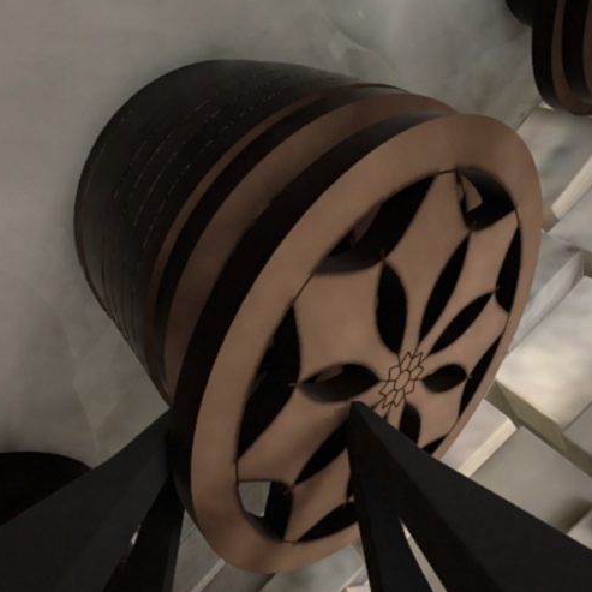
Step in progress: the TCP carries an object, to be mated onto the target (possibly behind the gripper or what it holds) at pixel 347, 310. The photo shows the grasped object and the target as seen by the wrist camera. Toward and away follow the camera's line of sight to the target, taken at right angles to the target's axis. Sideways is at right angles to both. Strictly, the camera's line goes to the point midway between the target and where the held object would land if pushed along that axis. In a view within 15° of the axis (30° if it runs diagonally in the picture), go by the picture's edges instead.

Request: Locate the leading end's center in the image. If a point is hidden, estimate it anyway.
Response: [375, 364]
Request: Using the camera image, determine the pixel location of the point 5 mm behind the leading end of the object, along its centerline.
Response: [389, 372]
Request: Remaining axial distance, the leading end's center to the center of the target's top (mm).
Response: 27 mm
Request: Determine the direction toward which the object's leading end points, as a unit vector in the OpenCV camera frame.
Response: [-0.58, -0.42, 0.70]
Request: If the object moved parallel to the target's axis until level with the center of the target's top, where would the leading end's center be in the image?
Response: [321, 317]
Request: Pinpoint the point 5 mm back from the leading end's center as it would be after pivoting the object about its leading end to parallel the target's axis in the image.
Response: [387, 374]
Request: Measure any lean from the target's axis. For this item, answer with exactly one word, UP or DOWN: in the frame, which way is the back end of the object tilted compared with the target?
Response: UP
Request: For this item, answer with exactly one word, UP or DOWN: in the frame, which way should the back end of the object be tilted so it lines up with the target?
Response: DOWN
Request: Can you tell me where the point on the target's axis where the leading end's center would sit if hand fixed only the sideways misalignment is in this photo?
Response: [402, 354]
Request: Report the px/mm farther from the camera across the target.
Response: 1.6
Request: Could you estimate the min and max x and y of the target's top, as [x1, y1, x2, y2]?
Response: [164, 94, 488, 450]
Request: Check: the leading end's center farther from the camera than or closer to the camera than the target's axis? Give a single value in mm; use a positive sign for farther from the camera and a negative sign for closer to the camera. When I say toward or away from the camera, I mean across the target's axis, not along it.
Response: -9
